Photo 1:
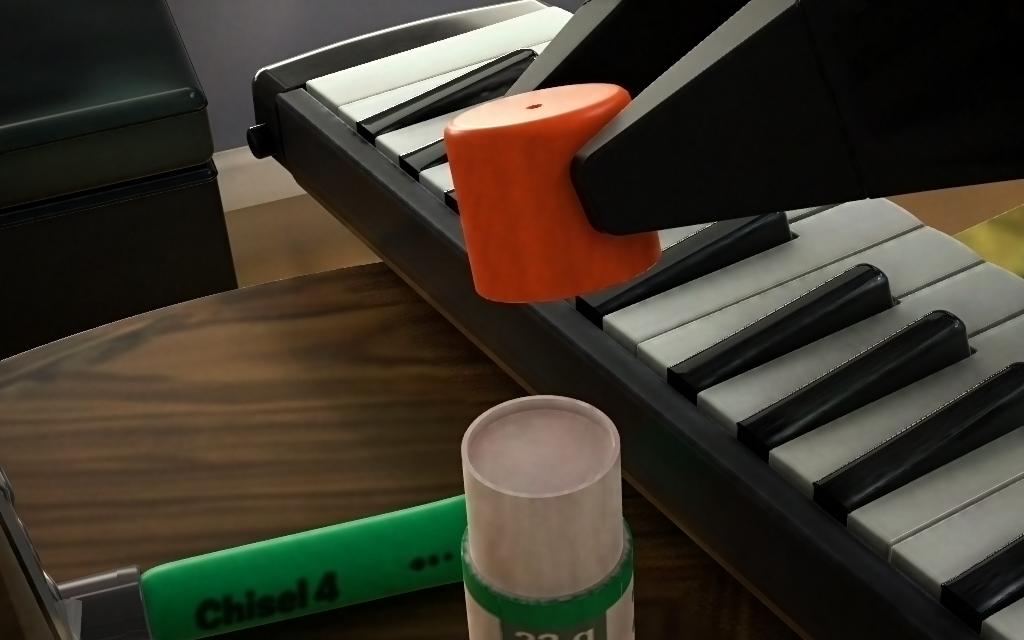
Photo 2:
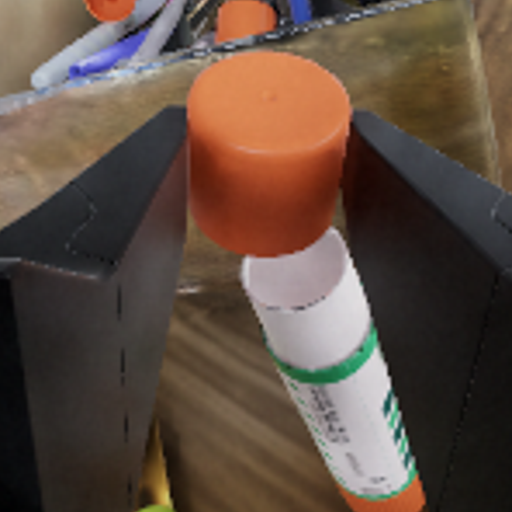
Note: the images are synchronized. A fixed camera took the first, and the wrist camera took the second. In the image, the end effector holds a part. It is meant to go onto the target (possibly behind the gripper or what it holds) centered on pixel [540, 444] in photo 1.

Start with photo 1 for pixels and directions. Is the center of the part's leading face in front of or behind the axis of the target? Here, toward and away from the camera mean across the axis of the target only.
behind
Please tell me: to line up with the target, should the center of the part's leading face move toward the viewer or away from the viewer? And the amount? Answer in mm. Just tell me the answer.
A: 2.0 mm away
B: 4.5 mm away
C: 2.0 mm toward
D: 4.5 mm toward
D
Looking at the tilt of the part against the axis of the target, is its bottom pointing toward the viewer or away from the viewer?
toward
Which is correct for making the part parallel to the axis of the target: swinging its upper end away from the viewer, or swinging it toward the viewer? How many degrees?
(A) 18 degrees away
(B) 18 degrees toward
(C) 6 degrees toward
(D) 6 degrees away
B
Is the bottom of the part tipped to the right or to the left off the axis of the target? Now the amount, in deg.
right, 8 degrees
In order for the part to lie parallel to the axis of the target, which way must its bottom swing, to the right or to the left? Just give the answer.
left
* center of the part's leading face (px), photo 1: [568, 271]
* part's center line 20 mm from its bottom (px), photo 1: [539, 129]
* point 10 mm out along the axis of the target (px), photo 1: [537, 389]
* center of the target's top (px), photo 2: [293, 262]
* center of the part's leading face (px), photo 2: [261, 198]
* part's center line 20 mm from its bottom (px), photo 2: [267, 111]
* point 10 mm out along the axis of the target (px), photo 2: [279, 231]
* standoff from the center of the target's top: 26.7 mm
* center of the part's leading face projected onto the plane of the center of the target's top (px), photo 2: [300, 289]
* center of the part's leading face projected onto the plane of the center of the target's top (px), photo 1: [575, 422]
